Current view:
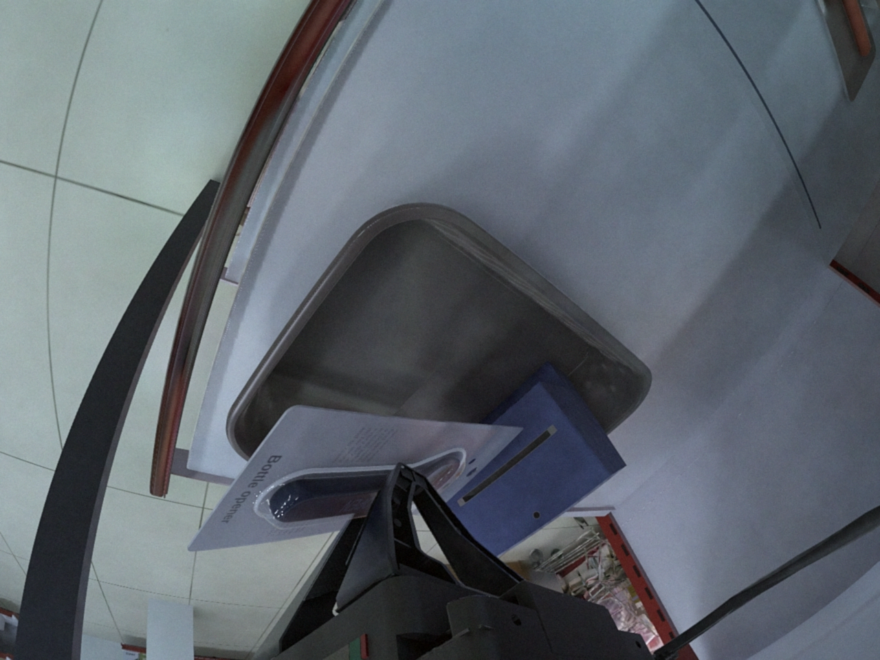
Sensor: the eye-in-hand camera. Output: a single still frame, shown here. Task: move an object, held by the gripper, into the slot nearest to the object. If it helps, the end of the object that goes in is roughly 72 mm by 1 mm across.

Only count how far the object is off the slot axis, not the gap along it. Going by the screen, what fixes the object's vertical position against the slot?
Bring it lower
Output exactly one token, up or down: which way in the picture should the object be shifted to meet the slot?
down
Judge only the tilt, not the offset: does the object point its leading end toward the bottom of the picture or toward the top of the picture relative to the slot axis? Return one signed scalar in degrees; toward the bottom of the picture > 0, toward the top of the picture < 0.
0
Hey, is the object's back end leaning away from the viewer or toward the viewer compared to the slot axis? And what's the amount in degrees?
4 degrees toward
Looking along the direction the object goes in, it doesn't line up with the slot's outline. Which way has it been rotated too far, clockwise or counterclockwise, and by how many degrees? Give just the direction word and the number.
counterclockwise 5
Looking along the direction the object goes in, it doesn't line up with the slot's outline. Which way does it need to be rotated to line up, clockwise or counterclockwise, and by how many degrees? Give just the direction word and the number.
clockwise 5
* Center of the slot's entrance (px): [504, 468]
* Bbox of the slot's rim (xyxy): [462, 429, 551, 503]
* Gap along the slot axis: 32.0 mm
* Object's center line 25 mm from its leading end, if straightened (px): [457, 474]
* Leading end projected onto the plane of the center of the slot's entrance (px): [503, 465]
